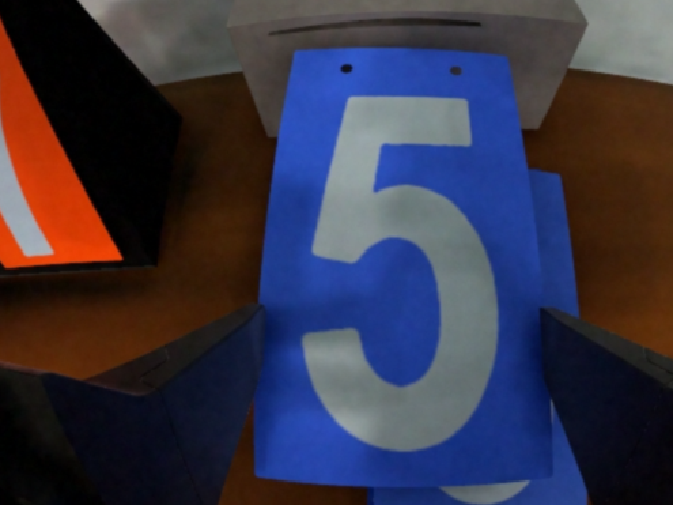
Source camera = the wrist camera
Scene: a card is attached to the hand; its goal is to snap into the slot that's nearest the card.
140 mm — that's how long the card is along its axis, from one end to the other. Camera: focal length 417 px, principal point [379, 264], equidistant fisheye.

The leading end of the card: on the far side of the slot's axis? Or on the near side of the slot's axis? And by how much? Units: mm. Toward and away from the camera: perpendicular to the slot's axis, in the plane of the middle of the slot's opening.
Far side, 3.7 mm

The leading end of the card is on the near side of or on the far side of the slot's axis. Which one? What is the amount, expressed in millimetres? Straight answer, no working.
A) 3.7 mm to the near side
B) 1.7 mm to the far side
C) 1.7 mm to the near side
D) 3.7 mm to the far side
D

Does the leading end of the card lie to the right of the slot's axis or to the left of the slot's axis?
Right

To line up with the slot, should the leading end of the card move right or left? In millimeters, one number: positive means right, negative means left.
-8.5

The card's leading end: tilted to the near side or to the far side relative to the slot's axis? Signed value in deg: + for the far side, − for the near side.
-1.1
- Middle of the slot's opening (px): [375, 22]
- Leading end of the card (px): [400, 47]
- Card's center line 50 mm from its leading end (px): [404, 160]
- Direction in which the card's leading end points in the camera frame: [0.01, -0.95, 0.31]
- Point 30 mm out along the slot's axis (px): [378, 76]
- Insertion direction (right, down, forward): [-0.05, -0.94, 0.33]
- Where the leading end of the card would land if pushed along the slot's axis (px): [398, 28]
